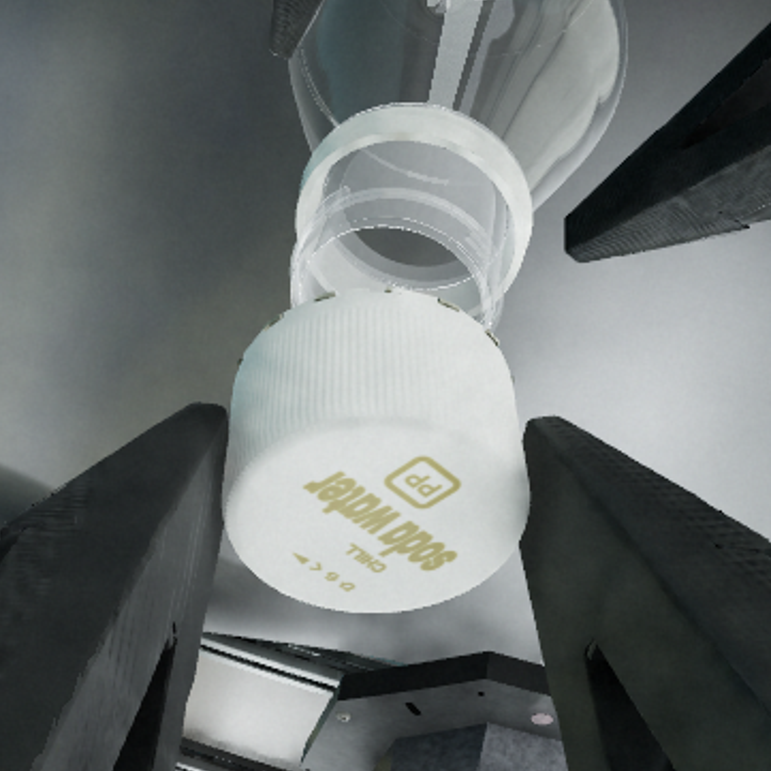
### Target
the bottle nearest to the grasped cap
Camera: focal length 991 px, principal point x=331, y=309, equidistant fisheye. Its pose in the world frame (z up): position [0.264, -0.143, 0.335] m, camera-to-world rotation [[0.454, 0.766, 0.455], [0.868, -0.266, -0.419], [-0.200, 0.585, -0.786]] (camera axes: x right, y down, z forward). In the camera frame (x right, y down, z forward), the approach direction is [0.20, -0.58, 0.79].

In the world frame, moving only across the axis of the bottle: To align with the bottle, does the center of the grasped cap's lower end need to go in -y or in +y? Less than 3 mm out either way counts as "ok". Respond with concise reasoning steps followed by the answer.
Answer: Move right ≈ -0.7 mm, along [0.60, 0.80, 0.00]
Move away from the camera ≈ -2.3 mm, along [0.80, -0.60, 0.00]
y: -0.7 × 0.8 + -2.3 × -0.6 = 0.8 mm
Answer: ok
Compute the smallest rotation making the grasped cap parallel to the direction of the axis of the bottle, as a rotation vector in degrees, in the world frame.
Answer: [10, -5, 0]
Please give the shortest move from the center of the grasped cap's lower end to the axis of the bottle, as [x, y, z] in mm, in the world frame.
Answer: [-2.3, 0.8, 0.0]
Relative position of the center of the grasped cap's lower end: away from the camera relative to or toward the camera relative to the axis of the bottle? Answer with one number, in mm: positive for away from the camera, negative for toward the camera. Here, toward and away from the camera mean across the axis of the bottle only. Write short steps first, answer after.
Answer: Leading end at x=372, y=399, bottle at x=390, y=306
Gap along the axis ≈ 14.1 mm
Pushed straight on, it lands at x=392, y=322
Its miss has a component of 15.3 px away from the camera
Scale that way ≈ 6.7 px/mm
Offset = 15.3 / 6.7 = 2.3 mm
Answer: 2.3
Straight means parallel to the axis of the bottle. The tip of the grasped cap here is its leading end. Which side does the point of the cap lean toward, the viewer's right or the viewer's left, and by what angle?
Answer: The viewer's left, 11°
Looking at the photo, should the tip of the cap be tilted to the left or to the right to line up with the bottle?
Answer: To the right.
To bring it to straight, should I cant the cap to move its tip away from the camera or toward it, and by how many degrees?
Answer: Tip toward the camera, 2°
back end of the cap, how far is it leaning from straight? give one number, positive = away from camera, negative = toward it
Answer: -2°
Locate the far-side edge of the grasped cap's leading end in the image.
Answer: x=348, y=494
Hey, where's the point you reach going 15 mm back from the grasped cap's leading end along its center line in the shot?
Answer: x=375, y=502
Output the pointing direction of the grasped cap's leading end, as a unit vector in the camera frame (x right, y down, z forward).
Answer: [0.01, -0.60, 0.80]
